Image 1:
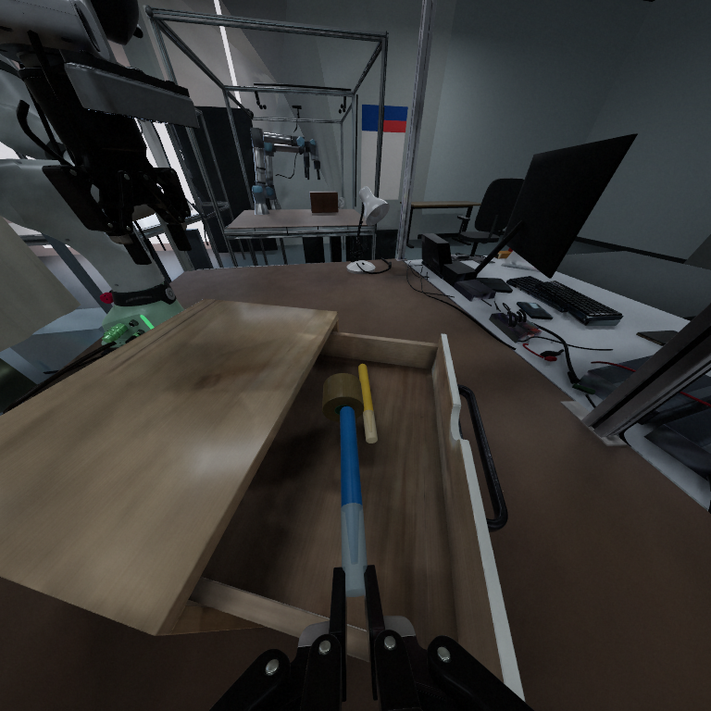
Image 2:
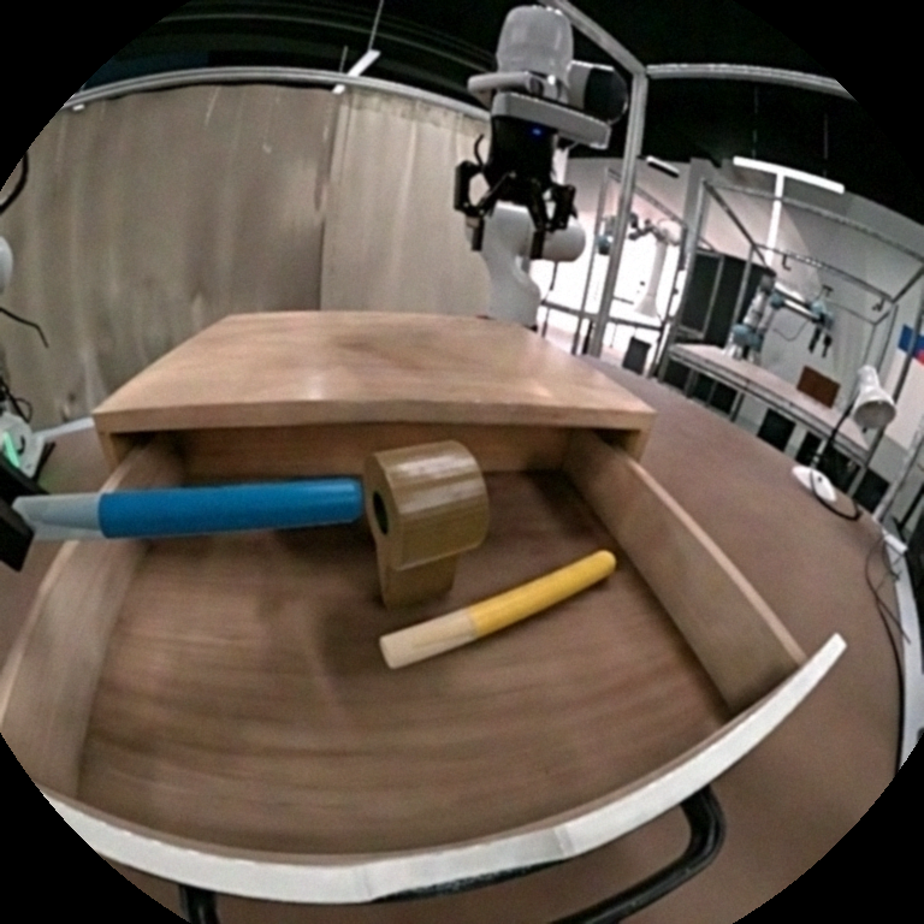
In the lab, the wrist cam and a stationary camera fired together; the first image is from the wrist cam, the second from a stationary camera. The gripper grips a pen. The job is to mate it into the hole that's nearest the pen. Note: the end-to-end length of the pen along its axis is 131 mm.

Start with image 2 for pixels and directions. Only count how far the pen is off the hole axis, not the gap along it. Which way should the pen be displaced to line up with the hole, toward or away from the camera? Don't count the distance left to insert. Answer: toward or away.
away
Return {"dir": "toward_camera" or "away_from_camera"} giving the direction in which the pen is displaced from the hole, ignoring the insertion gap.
{"dir": "toward_camera"}
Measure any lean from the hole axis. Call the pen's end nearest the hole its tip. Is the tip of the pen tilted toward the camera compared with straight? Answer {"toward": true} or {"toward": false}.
{"toward": false}
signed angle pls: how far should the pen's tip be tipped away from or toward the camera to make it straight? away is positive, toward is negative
-5°
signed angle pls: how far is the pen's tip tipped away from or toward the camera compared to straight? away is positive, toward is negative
+5°
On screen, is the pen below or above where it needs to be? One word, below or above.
above
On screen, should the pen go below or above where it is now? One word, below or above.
below
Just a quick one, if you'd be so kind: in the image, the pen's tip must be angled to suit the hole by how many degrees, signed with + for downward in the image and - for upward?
-6°
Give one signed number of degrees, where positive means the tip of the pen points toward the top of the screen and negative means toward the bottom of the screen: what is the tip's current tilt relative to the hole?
-6
